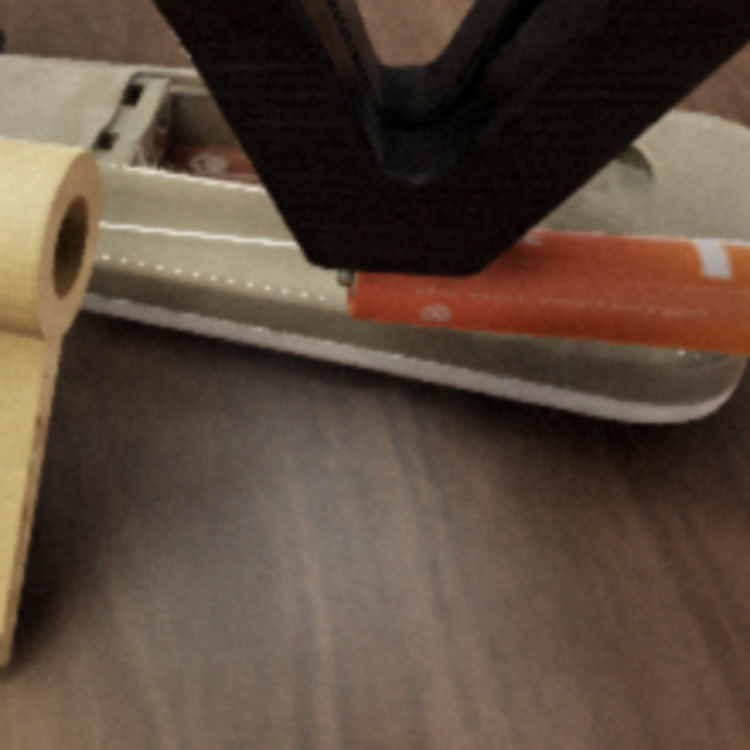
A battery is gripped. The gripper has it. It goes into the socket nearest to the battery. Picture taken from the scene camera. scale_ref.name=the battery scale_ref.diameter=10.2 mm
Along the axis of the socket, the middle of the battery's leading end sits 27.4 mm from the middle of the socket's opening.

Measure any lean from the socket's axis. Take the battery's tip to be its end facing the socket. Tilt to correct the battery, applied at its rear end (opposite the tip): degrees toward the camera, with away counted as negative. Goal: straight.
10°
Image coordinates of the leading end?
(338, 268)
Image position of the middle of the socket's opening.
(71, 247)
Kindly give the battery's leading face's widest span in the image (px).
97
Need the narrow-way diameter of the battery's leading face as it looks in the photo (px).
11
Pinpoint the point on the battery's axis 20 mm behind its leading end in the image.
(578, 285)
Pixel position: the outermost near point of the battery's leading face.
(343, 267)
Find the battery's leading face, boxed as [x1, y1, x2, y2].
[331, 220, 344, 316]
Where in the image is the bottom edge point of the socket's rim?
(61, 298)
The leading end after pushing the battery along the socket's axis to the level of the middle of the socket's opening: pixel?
(69, 222)
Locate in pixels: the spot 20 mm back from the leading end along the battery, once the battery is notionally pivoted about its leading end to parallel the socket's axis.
(582, 309)
